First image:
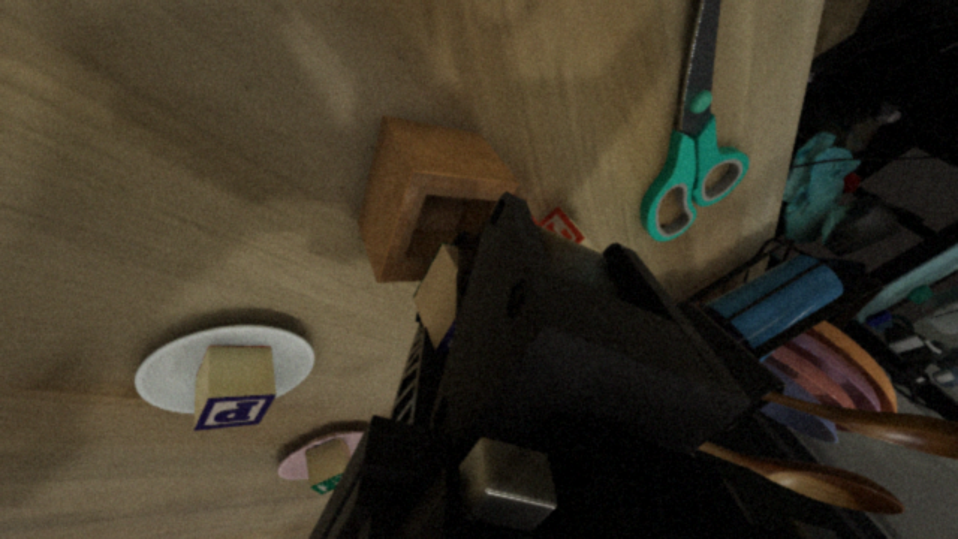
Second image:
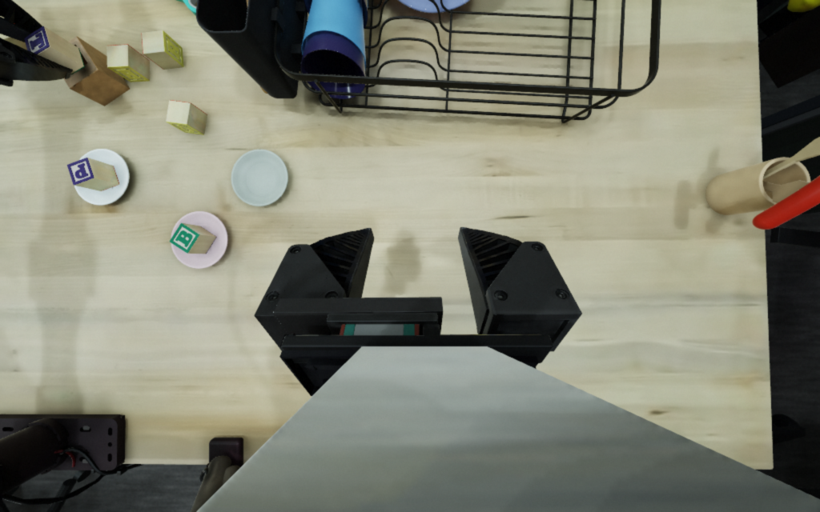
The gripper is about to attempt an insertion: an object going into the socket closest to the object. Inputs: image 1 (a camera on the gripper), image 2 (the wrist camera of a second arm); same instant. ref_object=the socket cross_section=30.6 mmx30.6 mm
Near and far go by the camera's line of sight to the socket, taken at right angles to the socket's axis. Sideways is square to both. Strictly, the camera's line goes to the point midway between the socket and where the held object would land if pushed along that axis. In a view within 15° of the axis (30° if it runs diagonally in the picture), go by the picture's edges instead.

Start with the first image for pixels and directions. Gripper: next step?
Tilt the object's tail end 7° further from the camera, pivoting on its leading end. Turn it 10° anticlockwise, as seen from its tail end. Shift the object 6 mm to the right and 17 mm nearer to the camera. Then guide it straight in.
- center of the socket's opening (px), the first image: (450, 229)
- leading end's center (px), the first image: (456, 276)
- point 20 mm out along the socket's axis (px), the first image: (469, 264)
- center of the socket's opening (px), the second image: (72, 60)
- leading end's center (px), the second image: (73, 63)
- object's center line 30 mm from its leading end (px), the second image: (36, 42)
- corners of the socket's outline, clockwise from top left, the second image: (56, 57), (75, 44), (87, 63), (68, 76)
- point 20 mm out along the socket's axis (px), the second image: (50, 47)
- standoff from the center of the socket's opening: 9 mm
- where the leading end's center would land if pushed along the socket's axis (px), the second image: (82, 68)
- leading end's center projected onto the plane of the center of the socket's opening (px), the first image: (448, 260)

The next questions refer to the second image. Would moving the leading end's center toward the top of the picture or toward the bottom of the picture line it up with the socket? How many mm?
up, 2 mm

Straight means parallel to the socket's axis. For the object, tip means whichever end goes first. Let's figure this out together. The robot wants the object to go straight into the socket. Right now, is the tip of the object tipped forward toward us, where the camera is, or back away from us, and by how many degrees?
Forward toward us, 7 degrees.

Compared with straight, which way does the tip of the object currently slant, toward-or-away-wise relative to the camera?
Toward the camera
